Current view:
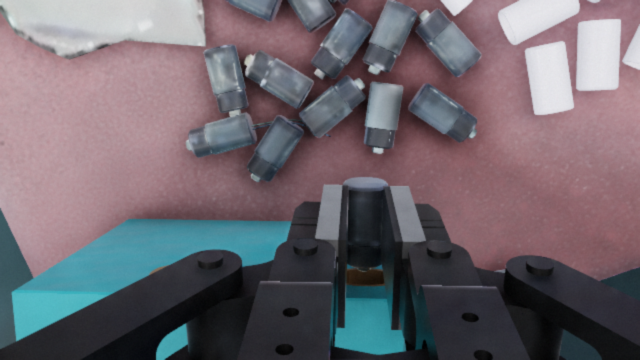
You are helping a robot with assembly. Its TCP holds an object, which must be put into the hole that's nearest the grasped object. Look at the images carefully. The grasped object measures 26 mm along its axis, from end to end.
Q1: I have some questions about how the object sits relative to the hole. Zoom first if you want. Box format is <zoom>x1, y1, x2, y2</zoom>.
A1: <zoom>260, 140, 440, 320</zoom>
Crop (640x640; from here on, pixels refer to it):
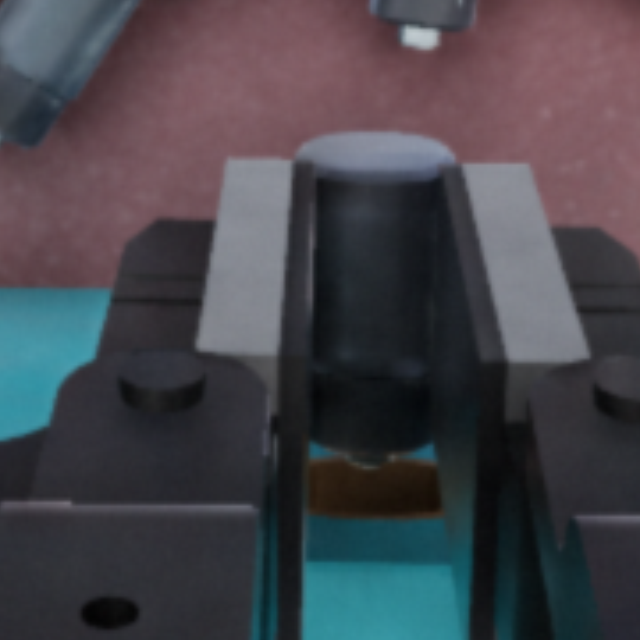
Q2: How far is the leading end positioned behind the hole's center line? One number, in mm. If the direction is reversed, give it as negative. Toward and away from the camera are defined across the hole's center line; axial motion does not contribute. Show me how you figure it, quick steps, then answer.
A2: Leading end at (369, 458), hole at (373, 486)
Gap along the axis ≈ 2.5 mm
Pushed straight in, it lands at (369, 487)
Its miss has a component of 1.5 px toward the viewer
Scale that way ≈ 4.16 px/mm
Offset = 1.5 / 4.16 = 0.4 mm
So: -0.4
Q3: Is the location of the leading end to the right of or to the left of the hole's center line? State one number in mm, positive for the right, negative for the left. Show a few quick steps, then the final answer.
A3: Leading end at (369, 458), hole at (373, 486)
Gap along the axis ≈ 2.5 mm
Pushed straight in, it lands at (369, 487)
Its miss has a component of 4.6 px to the left
Scale that way ≈ 12.32 px/mm
Offset = 4.6 / 12.32 = 0.4 mm
So: -0.4
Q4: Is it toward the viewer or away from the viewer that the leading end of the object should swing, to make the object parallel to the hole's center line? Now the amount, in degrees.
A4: 9 deg toward
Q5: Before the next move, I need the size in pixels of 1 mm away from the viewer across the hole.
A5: 4.2
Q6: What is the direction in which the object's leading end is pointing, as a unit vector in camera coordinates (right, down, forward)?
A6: [0.01, 0.94, 0.33]
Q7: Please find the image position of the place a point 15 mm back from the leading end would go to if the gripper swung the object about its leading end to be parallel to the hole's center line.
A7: (372, 278)
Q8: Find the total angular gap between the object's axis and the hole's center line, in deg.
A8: 9
